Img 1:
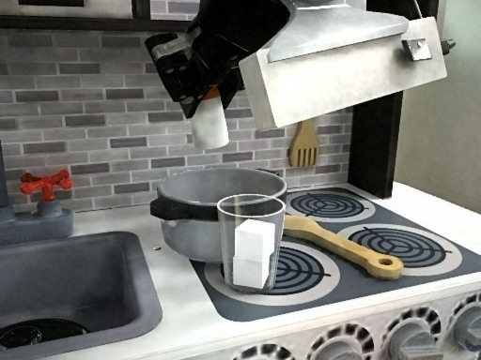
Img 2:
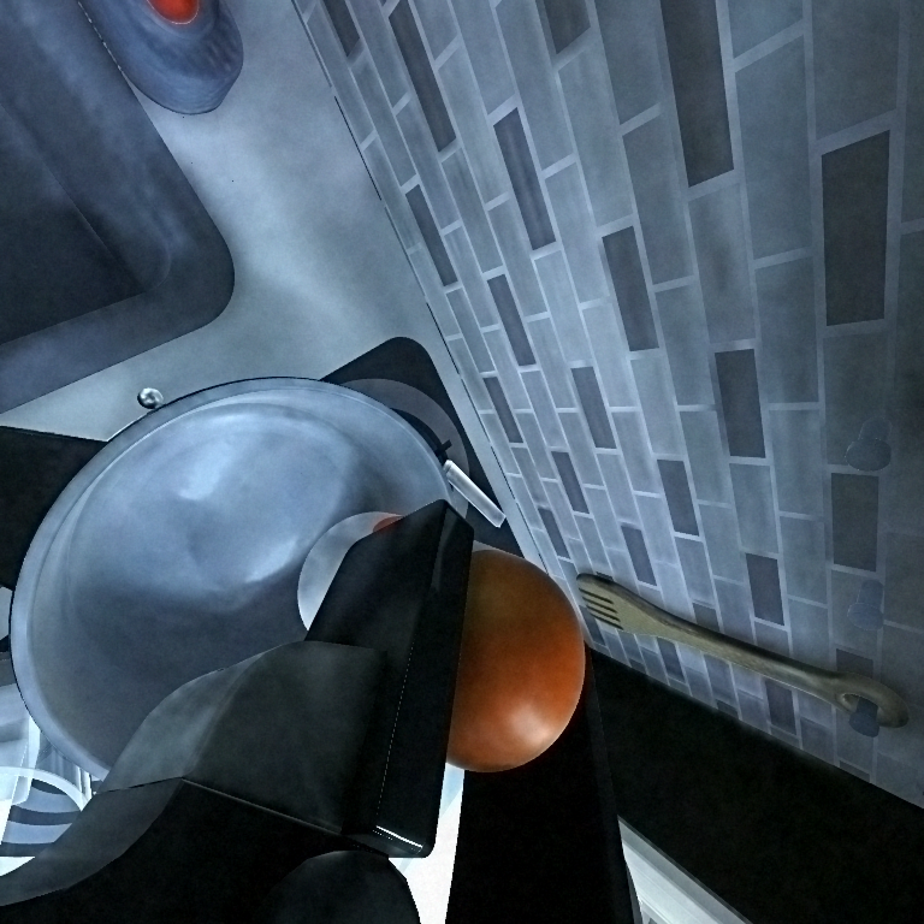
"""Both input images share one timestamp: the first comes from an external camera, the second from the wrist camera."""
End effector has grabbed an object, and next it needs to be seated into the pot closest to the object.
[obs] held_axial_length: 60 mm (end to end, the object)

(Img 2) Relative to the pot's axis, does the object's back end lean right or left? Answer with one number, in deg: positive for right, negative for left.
-6

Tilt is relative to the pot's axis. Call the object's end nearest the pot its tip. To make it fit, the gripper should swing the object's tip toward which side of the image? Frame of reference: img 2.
Left

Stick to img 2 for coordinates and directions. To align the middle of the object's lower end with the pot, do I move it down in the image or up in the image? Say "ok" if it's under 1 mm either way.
down

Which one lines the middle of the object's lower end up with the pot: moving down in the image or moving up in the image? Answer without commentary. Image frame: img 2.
down

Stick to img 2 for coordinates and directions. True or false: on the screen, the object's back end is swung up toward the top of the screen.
True

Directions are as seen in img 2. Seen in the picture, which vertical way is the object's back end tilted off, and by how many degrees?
Up, 6°
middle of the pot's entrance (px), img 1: (222, 182)
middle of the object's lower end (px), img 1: (211, 144)
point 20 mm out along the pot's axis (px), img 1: (222, 162)
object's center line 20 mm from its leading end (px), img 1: (208, 124)
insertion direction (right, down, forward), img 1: [0.00, 0.96, 0.28]
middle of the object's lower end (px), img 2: (369, 581)
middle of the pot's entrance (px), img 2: (305, 582)
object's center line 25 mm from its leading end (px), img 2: (417, 610)
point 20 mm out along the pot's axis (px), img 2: (331, 605)
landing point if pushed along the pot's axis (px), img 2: (314, 545)
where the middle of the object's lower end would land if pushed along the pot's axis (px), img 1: (212, 181)
